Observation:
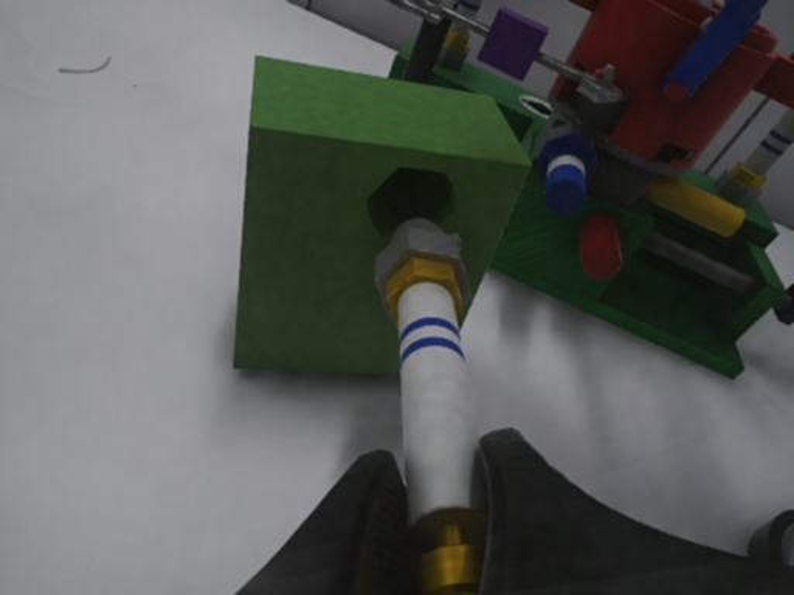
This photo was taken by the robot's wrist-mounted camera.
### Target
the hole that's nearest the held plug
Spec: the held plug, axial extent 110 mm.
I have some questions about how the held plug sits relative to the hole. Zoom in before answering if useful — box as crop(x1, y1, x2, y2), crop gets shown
crop(120, 70, 600, 550)
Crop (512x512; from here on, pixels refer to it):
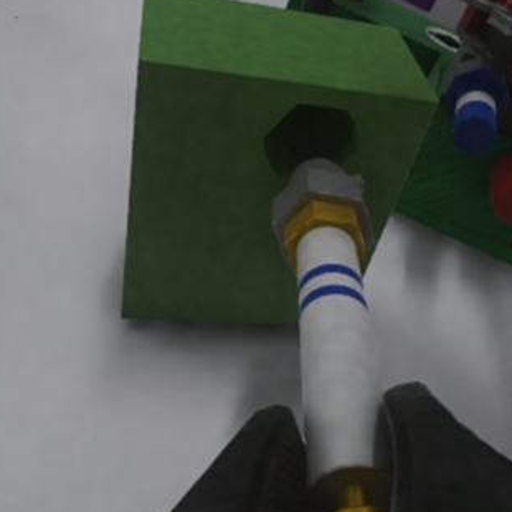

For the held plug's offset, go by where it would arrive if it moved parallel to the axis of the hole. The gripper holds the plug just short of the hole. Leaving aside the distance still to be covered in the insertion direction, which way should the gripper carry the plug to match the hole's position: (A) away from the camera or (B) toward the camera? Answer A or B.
B

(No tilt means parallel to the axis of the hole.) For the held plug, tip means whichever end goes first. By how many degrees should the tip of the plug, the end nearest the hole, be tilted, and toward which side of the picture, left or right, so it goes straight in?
3.8° to the left

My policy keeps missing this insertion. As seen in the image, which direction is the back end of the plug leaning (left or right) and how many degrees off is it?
Left, 3.8 degrees

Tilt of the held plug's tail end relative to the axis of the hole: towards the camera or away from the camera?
Towards

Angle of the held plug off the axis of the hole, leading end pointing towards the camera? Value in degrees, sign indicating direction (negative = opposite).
-12.5
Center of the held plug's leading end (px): (317, 181)
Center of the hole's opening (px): (311, 144)
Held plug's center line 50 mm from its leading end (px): (330, 290)
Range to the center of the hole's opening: 17.3 cm
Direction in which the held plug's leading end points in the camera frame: [-0.02, -0.54, 0.84]
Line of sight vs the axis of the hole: 35.9°
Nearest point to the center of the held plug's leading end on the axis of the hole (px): (316, 162)
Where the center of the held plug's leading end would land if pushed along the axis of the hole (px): (312, 163)
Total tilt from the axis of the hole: 13.0°
